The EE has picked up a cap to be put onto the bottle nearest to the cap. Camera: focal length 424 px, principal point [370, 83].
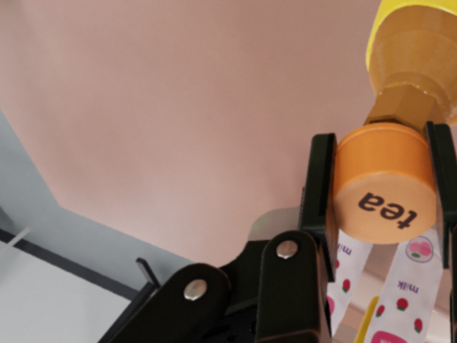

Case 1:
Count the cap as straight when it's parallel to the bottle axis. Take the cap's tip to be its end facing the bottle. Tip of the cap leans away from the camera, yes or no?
Yes
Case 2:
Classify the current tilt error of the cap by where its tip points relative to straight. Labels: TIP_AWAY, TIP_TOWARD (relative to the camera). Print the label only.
TIP_AWAY
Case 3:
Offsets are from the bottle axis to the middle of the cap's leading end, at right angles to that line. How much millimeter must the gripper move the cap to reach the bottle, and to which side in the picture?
2 mm to the right
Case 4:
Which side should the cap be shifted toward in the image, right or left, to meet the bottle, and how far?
Right, 2 mm
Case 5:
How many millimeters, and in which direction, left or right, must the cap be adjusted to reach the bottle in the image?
2 mm, right
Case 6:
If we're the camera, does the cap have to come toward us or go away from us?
toward us
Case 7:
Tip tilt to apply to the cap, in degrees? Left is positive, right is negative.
-20°
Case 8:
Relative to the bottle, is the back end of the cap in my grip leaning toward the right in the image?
Yes
